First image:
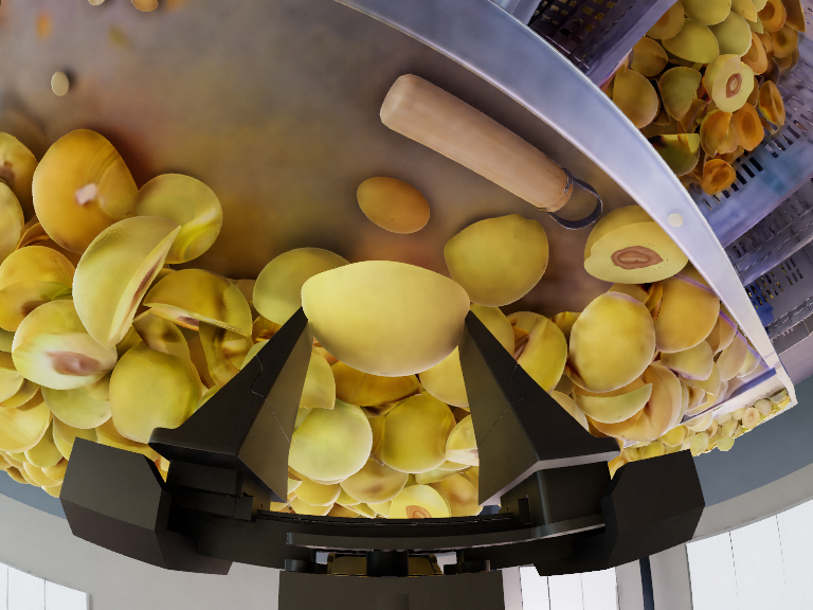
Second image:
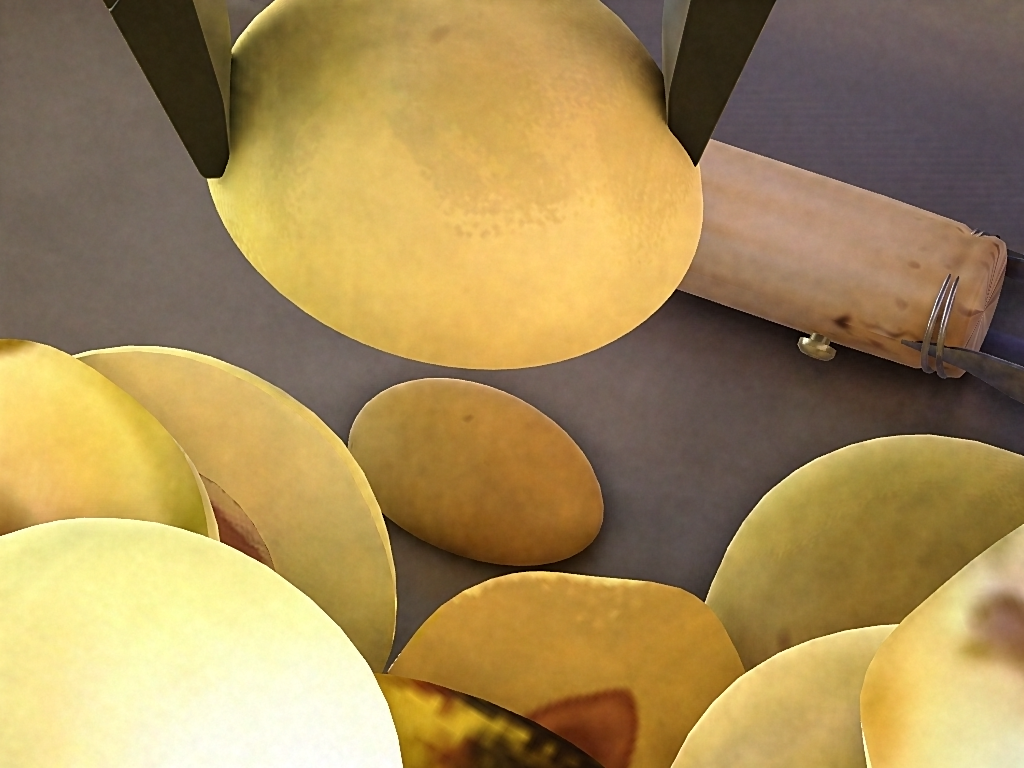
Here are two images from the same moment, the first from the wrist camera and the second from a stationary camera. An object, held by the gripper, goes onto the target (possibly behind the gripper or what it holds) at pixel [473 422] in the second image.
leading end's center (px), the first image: (387, 302)
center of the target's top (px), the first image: (394, 220)
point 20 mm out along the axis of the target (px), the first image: (395, 250)
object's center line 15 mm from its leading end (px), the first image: (388, 338)
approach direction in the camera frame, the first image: [-0.05, -0.82, 0.58]
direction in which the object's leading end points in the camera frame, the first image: [-0.02, -0.91, 0.41]
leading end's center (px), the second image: (451, 177)
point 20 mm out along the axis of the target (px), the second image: (475, 326)
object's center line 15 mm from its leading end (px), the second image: (452, 110)
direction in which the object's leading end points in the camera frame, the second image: [-0.02, 0.54, 0.84]
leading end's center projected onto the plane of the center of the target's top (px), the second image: (447, 422)
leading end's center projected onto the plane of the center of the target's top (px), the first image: (386, 220)
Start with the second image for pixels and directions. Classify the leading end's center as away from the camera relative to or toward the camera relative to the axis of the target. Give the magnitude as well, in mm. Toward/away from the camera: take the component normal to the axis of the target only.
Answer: 0.0 mm
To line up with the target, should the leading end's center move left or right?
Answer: right
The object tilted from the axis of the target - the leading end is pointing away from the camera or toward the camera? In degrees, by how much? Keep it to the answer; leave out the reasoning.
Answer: 10.8° away
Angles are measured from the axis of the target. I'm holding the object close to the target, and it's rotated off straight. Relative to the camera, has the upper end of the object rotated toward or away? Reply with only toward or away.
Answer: toward
